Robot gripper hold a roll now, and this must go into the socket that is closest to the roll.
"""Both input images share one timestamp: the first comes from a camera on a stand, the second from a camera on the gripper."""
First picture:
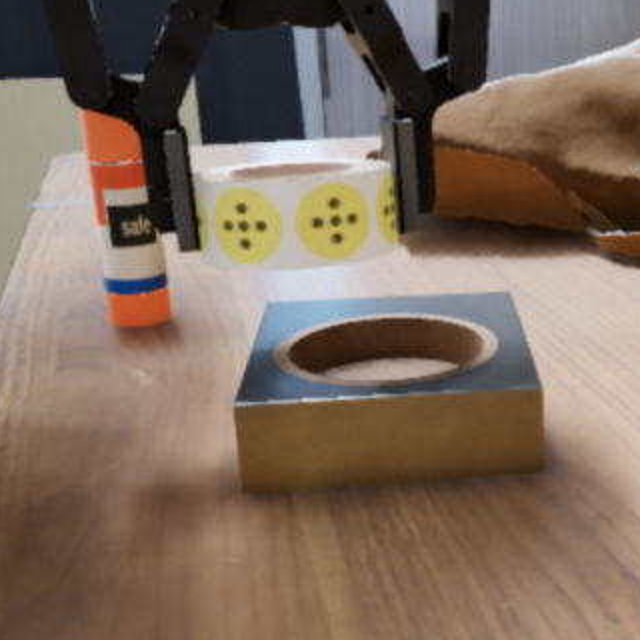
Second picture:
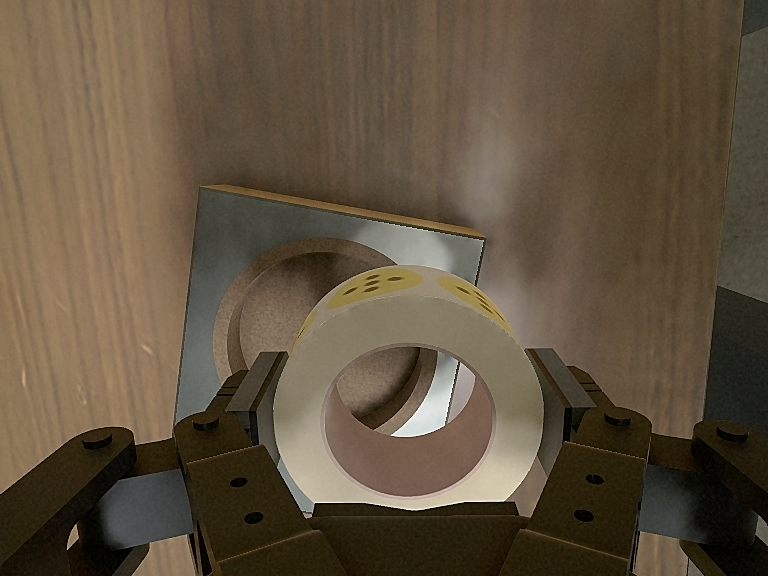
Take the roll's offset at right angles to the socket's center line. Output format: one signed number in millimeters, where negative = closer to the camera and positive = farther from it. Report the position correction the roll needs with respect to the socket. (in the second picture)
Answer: 10
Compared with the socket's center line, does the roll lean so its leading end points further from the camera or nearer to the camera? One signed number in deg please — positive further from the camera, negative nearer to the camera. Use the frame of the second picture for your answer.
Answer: -4.6
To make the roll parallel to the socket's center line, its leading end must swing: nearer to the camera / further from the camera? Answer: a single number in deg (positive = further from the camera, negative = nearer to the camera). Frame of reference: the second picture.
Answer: 4.6
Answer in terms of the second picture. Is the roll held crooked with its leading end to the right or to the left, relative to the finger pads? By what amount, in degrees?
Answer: left, 0.2°
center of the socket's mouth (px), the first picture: [387, 346]
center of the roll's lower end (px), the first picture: [301, 252]
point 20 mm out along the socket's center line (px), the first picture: [383, 292]
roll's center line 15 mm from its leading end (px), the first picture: [296, 207]
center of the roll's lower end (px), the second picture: [405, 374]
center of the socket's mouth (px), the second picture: [325, 349]
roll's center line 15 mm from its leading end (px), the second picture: [406, 399]
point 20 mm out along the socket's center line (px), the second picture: [317, 369]
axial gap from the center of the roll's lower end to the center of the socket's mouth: 37 mm
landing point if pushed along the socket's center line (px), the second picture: [403, 336]
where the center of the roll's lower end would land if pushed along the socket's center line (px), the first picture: [310, 359]
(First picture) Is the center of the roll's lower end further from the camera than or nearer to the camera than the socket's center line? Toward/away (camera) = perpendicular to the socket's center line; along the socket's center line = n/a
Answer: nearer
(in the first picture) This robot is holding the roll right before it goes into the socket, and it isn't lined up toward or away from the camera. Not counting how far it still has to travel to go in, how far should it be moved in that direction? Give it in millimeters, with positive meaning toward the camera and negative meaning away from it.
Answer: -8 mm
